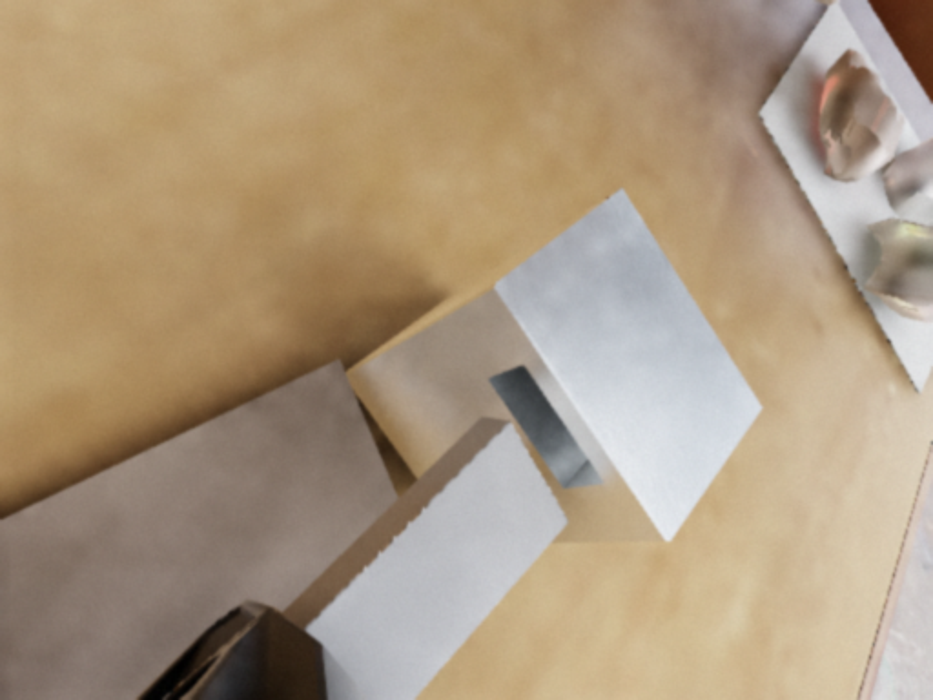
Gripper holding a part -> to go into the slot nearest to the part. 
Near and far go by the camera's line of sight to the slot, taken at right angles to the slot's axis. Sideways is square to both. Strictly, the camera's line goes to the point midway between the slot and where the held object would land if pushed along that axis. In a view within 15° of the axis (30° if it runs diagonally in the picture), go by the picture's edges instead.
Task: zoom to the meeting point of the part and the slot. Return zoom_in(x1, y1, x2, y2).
zoom_in(200, 230, 670, 700)
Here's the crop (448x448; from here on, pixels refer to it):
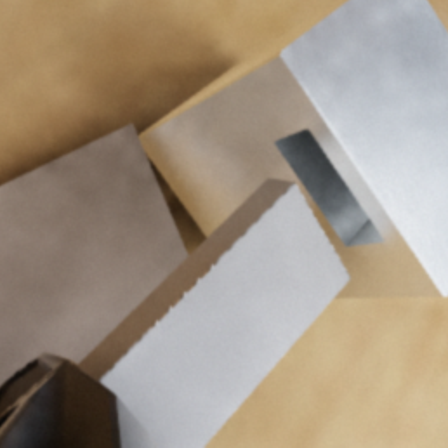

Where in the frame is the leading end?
x=310, y=226

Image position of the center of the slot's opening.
x=327, y=190

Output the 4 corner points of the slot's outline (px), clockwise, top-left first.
x=273, y=141, x=308, y=128, x=385, y=242, x=345, y=246

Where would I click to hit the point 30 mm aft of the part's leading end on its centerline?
x=177, y=365

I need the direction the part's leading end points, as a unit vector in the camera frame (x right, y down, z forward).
[0.68, -0.59, 0.43]

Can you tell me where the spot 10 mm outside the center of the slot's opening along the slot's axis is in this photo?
x=290, y=228

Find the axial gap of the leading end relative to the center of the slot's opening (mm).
4.7 mm

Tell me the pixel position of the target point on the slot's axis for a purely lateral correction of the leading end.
x=310, y=208

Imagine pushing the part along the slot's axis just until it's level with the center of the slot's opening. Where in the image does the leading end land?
x=327, y=209

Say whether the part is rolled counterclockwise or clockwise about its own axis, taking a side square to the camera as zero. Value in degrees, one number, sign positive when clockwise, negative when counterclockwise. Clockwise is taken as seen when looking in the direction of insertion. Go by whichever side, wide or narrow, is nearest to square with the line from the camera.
32.0

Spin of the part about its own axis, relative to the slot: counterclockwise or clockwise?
Clockwise

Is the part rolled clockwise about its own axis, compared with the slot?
Yes

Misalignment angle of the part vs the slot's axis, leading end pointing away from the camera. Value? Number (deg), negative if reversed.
-9.2

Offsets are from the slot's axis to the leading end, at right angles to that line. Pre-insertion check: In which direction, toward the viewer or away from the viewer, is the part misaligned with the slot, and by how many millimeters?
Away from the viewer, 4.1 mm

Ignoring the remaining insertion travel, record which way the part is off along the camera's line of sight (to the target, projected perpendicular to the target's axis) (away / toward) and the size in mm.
Away, 4.1 mm
